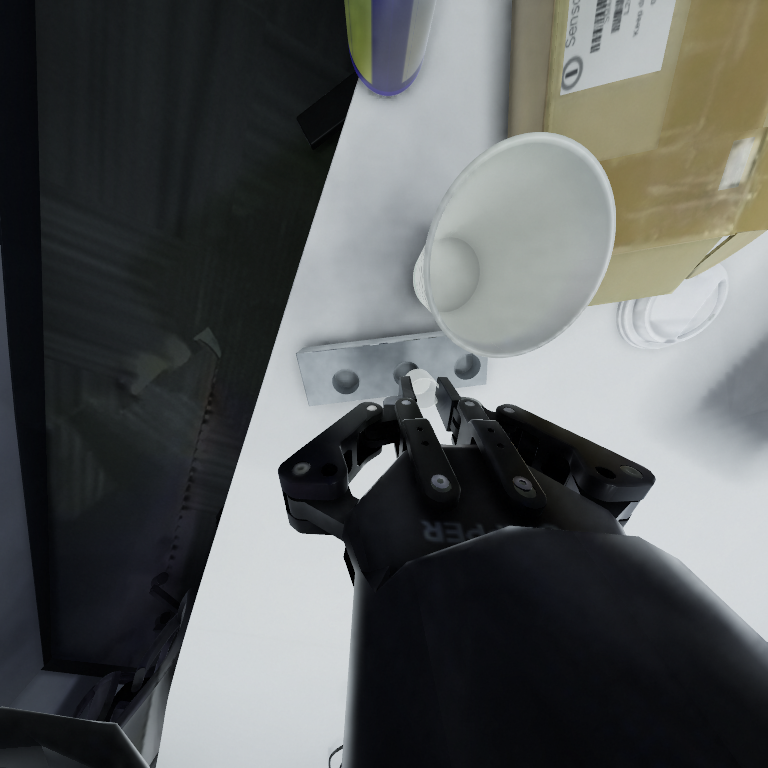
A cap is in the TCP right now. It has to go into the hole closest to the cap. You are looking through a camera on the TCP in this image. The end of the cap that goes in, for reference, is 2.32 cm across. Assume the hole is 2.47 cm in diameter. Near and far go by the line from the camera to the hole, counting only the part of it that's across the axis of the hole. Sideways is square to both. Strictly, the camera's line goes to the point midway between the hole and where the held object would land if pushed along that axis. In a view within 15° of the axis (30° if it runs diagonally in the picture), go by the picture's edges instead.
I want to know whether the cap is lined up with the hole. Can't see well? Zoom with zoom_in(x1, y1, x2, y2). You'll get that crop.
zoom_in(360, 330, 460, 430)
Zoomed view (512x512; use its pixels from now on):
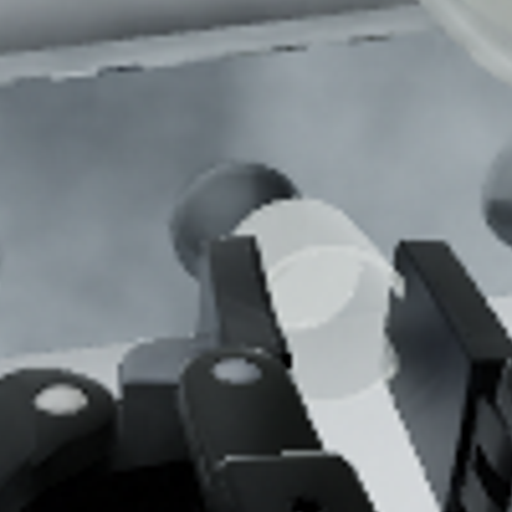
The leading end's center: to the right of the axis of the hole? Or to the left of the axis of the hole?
right
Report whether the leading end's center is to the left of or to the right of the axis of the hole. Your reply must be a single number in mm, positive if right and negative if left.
5.5
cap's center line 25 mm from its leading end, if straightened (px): (327, 329)
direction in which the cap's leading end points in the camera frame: [-0.02, -0.30, 0.95]
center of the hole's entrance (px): (239, 228)
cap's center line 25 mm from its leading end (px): (322, 318)
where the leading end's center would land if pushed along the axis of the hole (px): (266, 213)
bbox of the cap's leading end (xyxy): [223, 196, 365, 332]
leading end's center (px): (294, 266)
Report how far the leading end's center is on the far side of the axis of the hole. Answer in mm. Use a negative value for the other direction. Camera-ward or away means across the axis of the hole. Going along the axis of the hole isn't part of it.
-0.2
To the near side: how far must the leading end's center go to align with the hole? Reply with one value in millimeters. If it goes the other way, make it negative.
-0.2
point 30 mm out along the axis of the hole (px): (267, 290)
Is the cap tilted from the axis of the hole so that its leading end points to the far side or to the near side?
far side
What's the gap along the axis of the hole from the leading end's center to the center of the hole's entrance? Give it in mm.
Unclear at this size: probably 20 to 42 mm. A closer look would settle it.
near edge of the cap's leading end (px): (264, 204)
